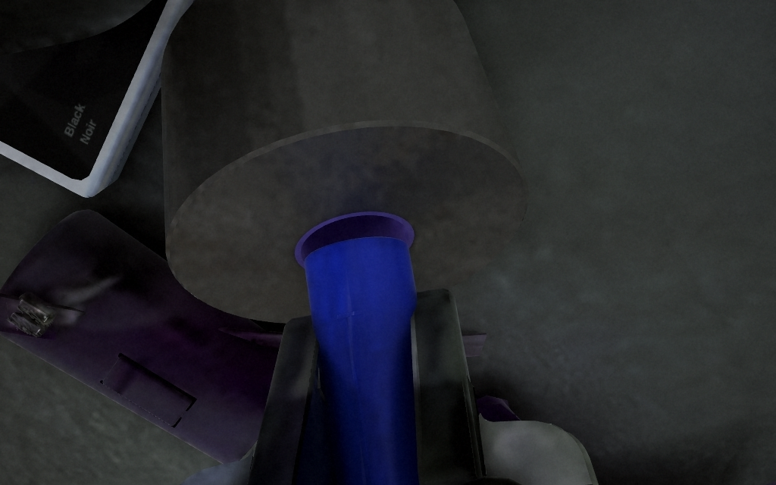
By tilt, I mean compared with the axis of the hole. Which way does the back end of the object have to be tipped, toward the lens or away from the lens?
Toward the lens
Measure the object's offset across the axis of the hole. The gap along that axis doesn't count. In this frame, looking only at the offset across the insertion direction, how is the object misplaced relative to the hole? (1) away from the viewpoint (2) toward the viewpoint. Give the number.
2
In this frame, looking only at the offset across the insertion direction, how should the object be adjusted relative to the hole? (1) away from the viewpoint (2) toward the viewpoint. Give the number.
1
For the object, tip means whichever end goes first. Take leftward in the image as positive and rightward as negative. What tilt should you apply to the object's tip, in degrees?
2.7°
